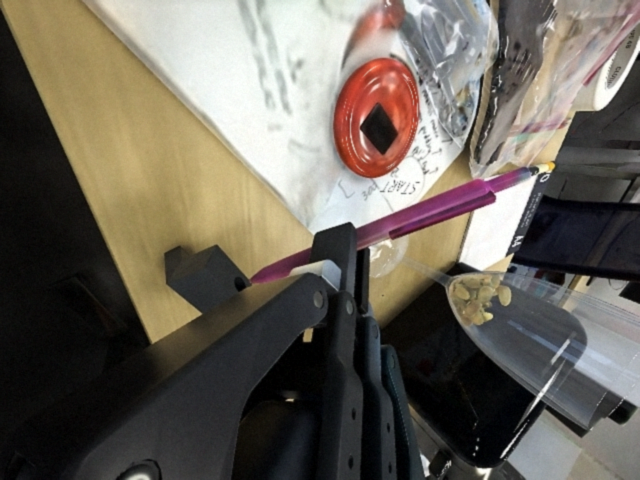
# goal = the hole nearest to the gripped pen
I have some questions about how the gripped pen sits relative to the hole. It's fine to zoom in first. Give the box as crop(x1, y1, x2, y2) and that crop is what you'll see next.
crop(200, 240, 320, 360)
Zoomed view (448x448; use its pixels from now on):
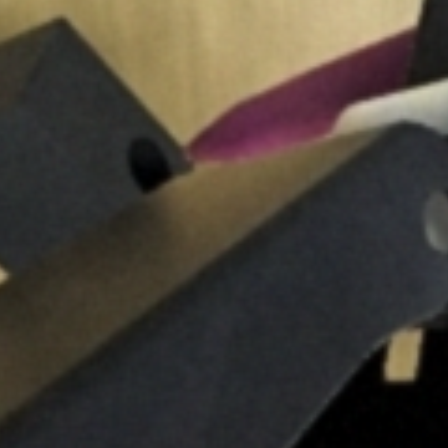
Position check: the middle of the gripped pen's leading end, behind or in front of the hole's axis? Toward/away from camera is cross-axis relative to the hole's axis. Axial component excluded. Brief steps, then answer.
Leading end at (187, 154), hole at (150, 167)
Gap along the axis ≈ 12.6 mm
Pushed straight in, it lands at (124, 178)
Its miss has a component of 28.1 px toward the viewer
Scale that way ≈ 3.44 px/mm
Offset = 28.1 / 3.44 = 8.2 mm
So: In front
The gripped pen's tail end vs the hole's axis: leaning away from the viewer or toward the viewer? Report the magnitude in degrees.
Toward, 12°
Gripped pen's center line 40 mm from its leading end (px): (386, 77)
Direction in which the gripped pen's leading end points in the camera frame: [-0.85, 0.35, 0.40]
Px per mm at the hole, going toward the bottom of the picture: 5.7
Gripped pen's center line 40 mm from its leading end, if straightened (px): (405, 70)
